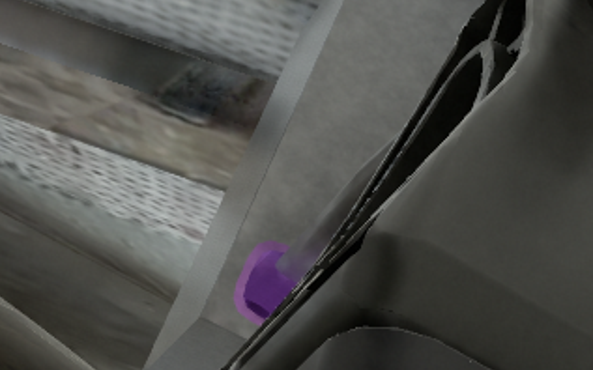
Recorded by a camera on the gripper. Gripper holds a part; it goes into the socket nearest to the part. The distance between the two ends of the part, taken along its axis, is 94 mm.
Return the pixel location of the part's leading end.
(297, 275)
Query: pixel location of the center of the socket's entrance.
(282, 289)
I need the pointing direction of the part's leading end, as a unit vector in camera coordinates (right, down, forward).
[-0.43, 0.46, 0.78]
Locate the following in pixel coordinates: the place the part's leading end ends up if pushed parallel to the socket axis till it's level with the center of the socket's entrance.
(292, 279)
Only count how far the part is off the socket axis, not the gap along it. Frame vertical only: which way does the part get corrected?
Toward the bottom
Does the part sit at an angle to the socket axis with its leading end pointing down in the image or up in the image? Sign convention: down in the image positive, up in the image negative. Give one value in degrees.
6.6
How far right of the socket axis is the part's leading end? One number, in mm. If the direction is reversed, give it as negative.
1.4
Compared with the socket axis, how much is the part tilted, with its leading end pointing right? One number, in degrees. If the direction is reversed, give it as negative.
-7.7
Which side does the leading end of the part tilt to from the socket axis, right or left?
left
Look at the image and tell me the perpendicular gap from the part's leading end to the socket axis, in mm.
2.0
